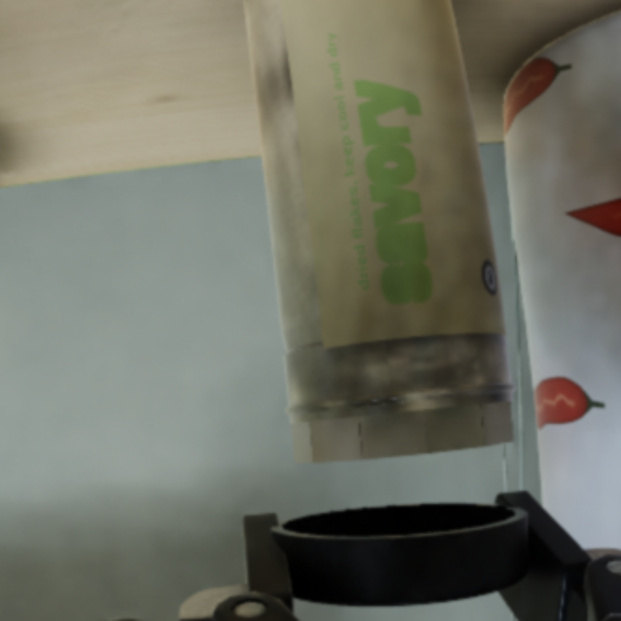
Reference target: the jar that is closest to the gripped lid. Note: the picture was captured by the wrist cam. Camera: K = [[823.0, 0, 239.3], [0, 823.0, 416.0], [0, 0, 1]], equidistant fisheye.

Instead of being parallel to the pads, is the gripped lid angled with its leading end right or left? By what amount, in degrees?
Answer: 0°
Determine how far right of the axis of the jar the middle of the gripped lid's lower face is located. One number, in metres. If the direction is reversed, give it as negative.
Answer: -0.003
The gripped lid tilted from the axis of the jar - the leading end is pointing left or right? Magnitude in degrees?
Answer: 2° right
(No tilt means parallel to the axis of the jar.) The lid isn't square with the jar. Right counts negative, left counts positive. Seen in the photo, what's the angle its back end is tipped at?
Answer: 2°
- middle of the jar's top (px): (405, 450)
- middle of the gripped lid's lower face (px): (398, 518)
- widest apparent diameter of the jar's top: 218 px
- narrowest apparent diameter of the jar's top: 9 px
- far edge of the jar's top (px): (404, 446)
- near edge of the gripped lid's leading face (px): (398, 537)
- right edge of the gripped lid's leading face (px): (526, 510)
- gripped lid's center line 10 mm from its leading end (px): (400, 569)
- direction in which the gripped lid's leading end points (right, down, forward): [-0.06, -1.00, 0.01]
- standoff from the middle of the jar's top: 0.013 m
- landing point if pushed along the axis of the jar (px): (392, 453)
